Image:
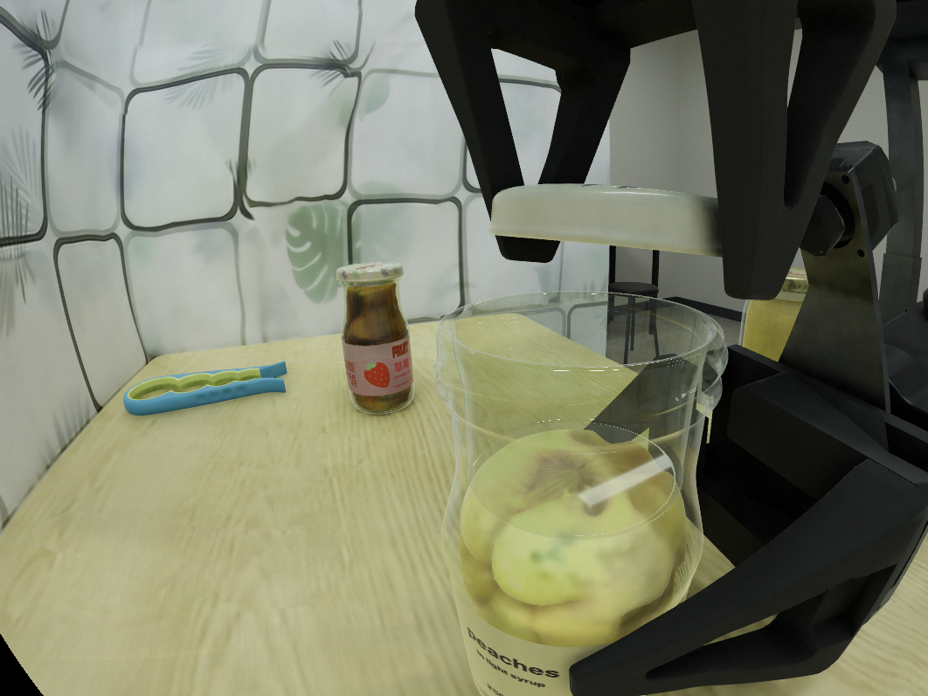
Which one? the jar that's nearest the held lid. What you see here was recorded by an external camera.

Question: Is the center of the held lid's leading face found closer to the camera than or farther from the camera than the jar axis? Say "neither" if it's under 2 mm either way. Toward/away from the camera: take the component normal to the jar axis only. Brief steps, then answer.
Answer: Leading end at (632, 245), jar at (580, 316)
Gap along the axis ≈ 12.7 mm
Pushed straight on, it lands at (630, 304)
Its miss has a component of 13.5 px farther from the camera
Scale that way ≈ 1.15 px/mm
Offset = 13.5 / 1.15 = 11.7 mm
Final answer: farther
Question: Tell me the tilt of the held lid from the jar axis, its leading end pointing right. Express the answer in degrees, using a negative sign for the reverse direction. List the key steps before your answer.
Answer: Leading end at (632, 245)
10 mm back along its center line: (635, 198)
If it were straight, that would be at (632, 197)
The difference has a component of 3.2 px right
At about 4.79 px/mm, that's 3.2 / 4.79 = 0.7 mm
Its upper end leans asin(0.7 / 10) = 4° that way, so its leading end points left
Final answer: -4
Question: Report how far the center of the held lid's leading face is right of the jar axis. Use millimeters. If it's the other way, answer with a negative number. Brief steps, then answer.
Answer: Leading end at (632, 245), jar at (580, 316)
Gap along the axis ≈ 12.7 mm
Pushed straight on, it lands at (630, 304)
Its miss has a component of 48.8 px right
Scale that way ≈ 4.96 px/mm
Offset = 48.8 / 4.96 = 9.8 mm
Final answer: 9.8
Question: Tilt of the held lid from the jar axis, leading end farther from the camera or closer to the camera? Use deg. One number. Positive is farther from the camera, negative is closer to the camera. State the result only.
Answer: -4
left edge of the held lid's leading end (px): (493, 234)
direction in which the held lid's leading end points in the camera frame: [-0.07, 0.98, 0.18]
